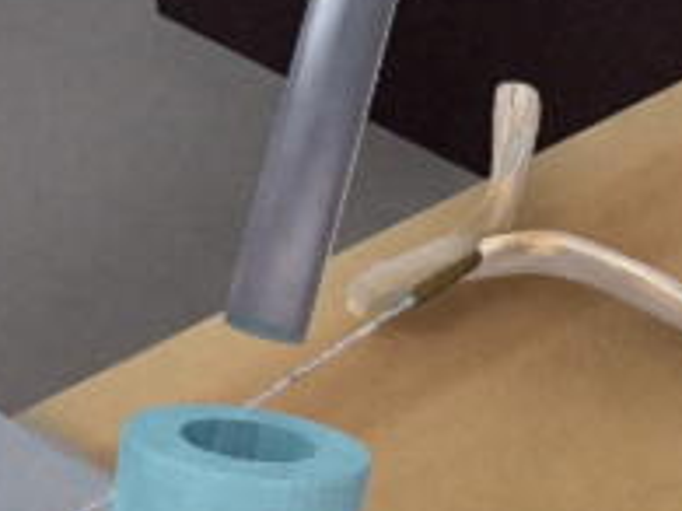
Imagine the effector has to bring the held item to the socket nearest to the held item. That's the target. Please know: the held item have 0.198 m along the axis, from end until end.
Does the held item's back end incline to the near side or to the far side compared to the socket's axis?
Far side

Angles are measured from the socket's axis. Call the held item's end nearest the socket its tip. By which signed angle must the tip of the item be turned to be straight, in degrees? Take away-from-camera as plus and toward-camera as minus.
+23°

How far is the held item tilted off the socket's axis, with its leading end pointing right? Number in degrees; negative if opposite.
-7

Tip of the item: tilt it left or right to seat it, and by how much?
Right by 7°
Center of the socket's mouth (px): (248, 439)
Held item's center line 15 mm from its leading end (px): (311, 156)
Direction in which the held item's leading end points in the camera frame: [-0.24, 0.95, -0.20]
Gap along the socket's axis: 9.1 mm
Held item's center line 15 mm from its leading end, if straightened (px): (291, 146)
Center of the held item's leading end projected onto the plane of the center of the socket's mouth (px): (249, 440)
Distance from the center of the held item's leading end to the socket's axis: 0.3 mm
